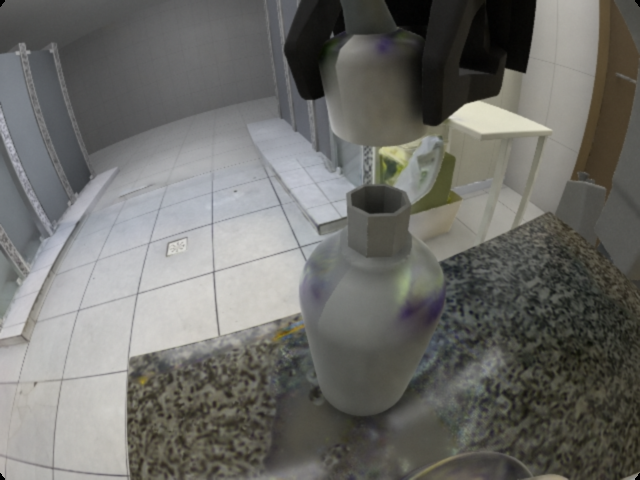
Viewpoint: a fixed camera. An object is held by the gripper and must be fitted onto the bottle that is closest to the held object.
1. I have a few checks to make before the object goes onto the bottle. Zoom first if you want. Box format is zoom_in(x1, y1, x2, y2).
zoom_in(250, 0, 550, 300)
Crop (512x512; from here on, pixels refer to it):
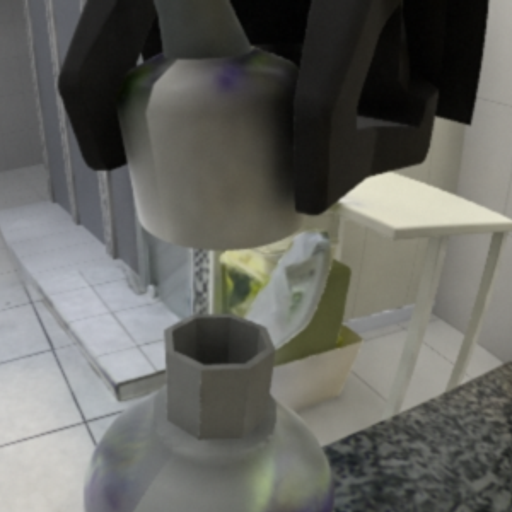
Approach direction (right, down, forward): [0.08, 0.77, 0.63]
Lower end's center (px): (222, 204)
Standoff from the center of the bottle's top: 24.2 mm

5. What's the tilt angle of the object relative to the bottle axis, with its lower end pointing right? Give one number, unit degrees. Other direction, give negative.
3

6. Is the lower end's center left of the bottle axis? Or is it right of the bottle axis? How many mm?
Right, 0.2 mm
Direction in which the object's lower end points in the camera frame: [0.18, 0.60, 0.78]
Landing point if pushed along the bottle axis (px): (219, 344)

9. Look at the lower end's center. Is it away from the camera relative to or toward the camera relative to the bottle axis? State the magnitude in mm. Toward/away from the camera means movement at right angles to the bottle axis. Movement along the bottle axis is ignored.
Toward, 1.8 mm

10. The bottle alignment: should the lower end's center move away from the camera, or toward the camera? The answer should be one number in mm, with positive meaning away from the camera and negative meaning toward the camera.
1.8
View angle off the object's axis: 62°
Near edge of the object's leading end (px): (223, 250)
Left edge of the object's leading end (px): (138, 207)
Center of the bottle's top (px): (218, 339)

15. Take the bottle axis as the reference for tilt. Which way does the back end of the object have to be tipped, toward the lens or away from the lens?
Away from the lens

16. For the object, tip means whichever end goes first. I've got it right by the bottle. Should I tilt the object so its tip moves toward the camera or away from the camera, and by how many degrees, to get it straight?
Tip toward the camera, 14°
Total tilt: 14°
